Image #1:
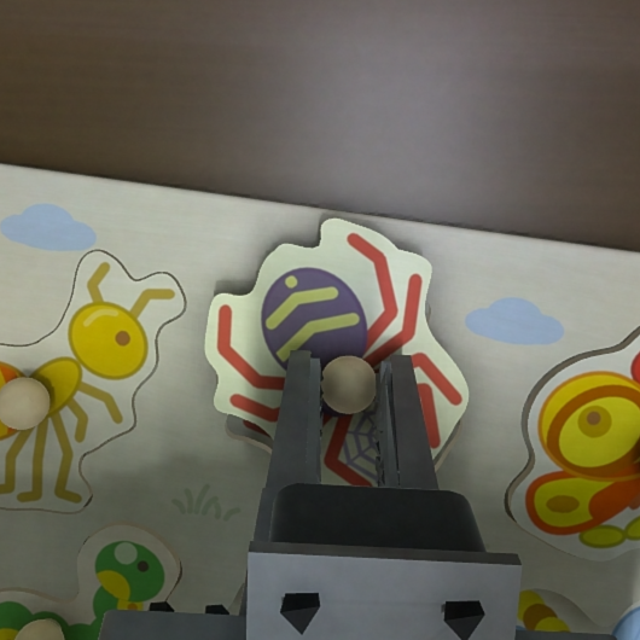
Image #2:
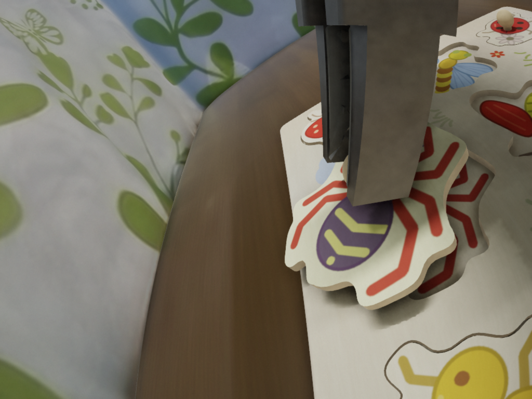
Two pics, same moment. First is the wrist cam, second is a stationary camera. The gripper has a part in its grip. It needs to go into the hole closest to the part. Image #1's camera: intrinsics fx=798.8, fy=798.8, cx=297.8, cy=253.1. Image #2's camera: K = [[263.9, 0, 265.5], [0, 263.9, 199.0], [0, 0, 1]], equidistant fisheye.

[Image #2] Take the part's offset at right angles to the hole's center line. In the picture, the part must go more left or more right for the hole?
More right
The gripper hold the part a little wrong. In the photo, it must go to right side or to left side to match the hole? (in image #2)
Right side
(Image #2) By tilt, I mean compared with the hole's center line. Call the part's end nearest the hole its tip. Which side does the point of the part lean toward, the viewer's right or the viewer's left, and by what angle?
The viewer's right, 7°
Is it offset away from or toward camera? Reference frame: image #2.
Toward
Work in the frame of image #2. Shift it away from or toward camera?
Away
